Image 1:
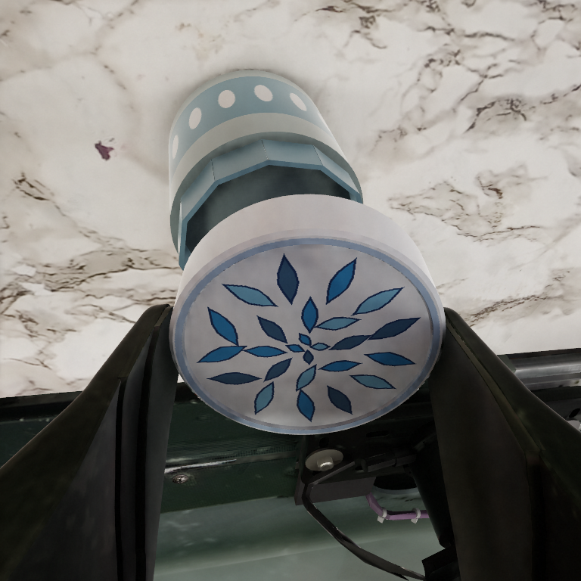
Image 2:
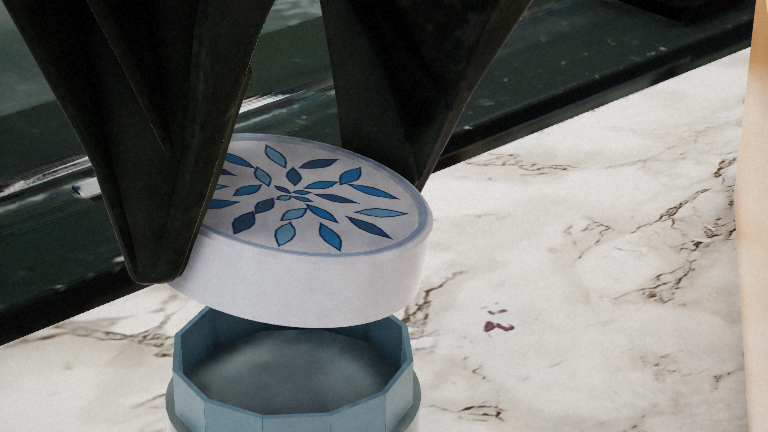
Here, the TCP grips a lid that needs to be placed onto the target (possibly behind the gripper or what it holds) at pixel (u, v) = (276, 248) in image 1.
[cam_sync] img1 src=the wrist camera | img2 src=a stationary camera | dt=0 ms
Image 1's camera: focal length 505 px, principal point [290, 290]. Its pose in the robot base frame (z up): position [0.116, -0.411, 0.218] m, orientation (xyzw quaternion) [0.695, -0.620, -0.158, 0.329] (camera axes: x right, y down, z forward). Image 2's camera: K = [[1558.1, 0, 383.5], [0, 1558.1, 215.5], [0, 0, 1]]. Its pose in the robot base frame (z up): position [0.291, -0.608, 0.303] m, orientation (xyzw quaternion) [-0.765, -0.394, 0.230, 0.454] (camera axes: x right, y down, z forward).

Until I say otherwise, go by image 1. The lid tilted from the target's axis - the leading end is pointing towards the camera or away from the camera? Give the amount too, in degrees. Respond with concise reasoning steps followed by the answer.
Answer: Leading end at [304, 307]
10 mm back along its center line: [306, 333]
If it were straight, that would be at [313, 335]
The difference has a component of 3.3 px towards the camera
At about 2.77 px/mm, that's 3.3 / 2.77 = 1.2 mm
Its tail end leans asin(1.2 / 10) = 7° that way, so its leading end points away from the camera
So: 7° away
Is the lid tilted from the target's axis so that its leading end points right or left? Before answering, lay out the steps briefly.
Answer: Leading end at [304, 307]
10 mm back along its center line: [306, 333]
If it were straight, that would be at [313, 335]
The difference has a component of 5.9 px left
At about 4.13 px/mm, that's 5.9 / 4.13 = 1.4 mm
Its tail end leans asin(1.4 / 10) = 8° that way, so its leading end points right
So: right
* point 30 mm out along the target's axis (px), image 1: [295, 319]
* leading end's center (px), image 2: [281, 254]
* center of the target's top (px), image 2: [292, 347]
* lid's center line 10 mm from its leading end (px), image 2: [288, 215]
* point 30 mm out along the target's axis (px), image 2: [290, 235]
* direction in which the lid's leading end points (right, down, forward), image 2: [-0.18, 0.89, 0.42]
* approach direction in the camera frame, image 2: [-0.01, 0.88, 0.48]
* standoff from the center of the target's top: 26.4 mm
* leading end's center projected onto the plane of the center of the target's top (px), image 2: [284, 352]
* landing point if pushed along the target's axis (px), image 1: [286, 247]
